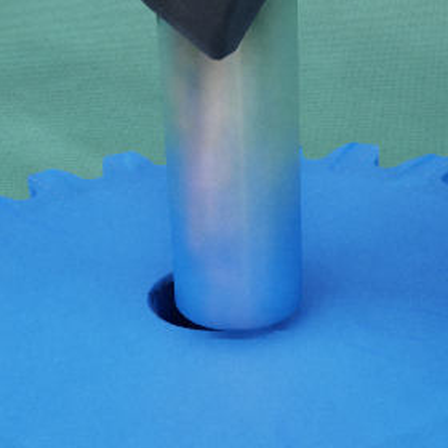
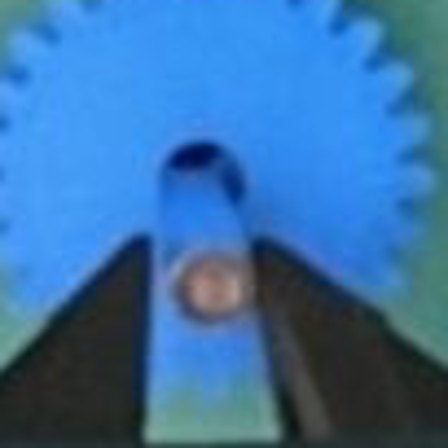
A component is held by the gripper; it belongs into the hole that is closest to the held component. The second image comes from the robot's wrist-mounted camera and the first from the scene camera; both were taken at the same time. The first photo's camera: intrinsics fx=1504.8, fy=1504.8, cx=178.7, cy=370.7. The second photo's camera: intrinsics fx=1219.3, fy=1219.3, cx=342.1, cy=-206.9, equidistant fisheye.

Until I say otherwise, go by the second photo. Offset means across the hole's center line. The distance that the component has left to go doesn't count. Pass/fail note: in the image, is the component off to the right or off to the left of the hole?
Off to the left
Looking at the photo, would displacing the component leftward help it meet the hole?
No
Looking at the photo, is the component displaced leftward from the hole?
Yes
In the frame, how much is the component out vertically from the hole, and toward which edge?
3.5 mm, toward the bottom edge
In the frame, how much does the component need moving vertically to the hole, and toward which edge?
3.5 mm, toward the top edge
